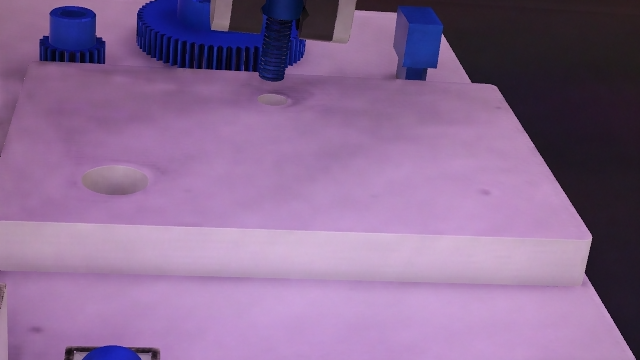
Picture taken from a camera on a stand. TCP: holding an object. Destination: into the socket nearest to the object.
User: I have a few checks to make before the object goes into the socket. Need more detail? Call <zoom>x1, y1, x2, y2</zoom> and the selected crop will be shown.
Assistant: <zoom>200, 0, 360, 160</zoom>
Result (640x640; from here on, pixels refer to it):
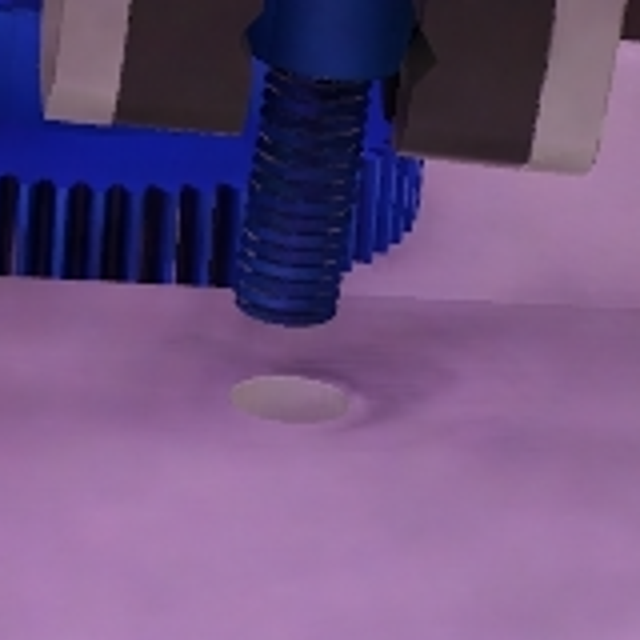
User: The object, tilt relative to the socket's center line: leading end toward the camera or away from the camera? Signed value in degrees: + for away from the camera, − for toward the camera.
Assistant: 1
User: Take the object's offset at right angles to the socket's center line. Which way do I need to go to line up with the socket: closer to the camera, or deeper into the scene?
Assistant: Closer to the camera.
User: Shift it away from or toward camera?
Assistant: Toward
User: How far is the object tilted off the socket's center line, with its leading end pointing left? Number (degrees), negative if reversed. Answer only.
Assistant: 3
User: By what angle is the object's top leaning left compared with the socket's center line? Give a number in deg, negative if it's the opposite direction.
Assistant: -3
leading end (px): [283, 305]
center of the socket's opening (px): [290, 398]
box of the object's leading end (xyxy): [230, 284, 337, 327]
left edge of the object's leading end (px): [229, 298]
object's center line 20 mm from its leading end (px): [319, 57]
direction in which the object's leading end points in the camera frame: [-0.15, 0.88, 0.44]
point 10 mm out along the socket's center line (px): [300, 275]
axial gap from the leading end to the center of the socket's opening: 6.1 mm
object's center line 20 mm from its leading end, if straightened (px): [305, 54]
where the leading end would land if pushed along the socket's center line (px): [277, 380]
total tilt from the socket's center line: 3°
